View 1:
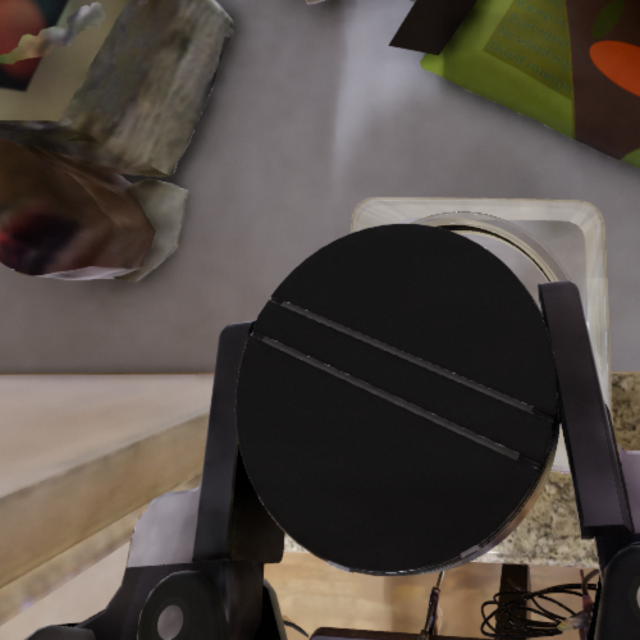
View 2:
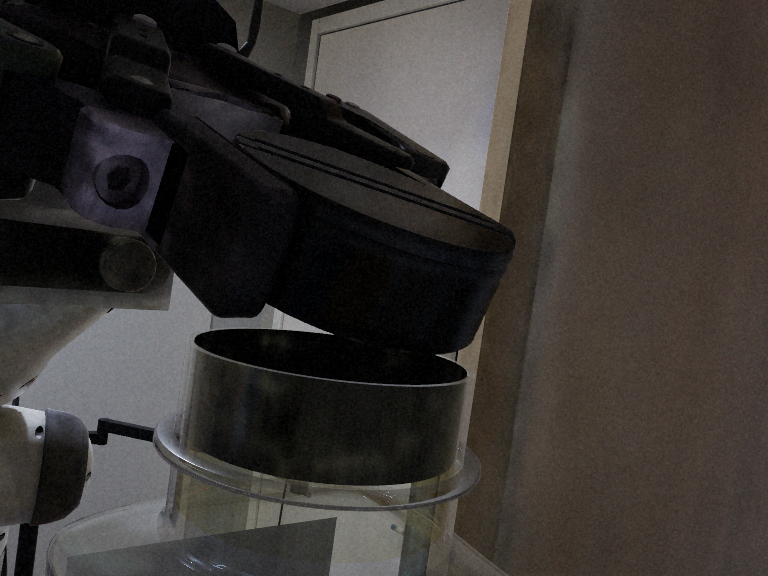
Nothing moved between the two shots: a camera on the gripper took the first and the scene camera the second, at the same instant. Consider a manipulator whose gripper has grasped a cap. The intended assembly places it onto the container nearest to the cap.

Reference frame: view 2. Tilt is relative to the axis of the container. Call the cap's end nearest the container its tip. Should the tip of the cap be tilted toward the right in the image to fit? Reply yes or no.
yes

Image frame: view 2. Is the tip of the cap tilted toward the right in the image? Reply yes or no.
no

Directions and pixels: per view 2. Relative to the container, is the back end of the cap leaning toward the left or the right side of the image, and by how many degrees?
Toward the right side, 13 degrees

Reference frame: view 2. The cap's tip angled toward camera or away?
away

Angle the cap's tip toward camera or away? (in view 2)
toward

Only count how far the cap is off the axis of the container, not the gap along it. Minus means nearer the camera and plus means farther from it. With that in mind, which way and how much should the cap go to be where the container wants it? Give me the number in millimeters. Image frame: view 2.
-12 mm

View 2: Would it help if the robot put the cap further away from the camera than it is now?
No

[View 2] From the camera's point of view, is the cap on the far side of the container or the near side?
The far side
